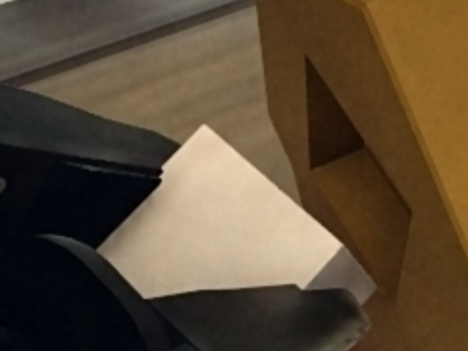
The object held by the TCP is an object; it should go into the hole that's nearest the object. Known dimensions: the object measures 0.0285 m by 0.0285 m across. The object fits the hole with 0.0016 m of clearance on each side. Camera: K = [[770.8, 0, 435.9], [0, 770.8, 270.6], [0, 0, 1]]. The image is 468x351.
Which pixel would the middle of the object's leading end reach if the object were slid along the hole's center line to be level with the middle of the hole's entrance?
(352, 188)
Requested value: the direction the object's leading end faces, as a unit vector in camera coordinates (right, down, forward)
[0.66, -0.74, 0.11]
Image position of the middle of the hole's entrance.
(353, 188)
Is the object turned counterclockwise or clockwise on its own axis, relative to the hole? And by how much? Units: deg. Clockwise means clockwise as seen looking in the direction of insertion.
Clockwise, 2.8°
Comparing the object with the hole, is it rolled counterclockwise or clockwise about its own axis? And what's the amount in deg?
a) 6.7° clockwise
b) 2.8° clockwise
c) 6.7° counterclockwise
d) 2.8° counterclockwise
b
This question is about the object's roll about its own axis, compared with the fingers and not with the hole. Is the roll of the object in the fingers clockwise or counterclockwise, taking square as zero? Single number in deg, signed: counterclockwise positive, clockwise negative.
0.2
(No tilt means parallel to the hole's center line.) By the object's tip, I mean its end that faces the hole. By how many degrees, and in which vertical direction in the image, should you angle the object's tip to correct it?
23.1° down
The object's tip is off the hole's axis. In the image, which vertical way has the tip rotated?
Up
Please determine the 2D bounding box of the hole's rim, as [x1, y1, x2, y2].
[304, 52, 412, 306]
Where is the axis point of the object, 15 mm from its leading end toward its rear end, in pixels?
(233, 282)
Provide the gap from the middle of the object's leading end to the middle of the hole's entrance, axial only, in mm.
9.8 mm
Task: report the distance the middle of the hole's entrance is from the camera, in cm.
12.7 cm
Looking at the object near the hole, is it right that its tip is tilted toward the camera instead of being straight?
Yes
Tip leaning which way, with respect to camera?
Toward the camera.
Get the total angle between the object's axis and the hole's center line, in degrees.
24.8°
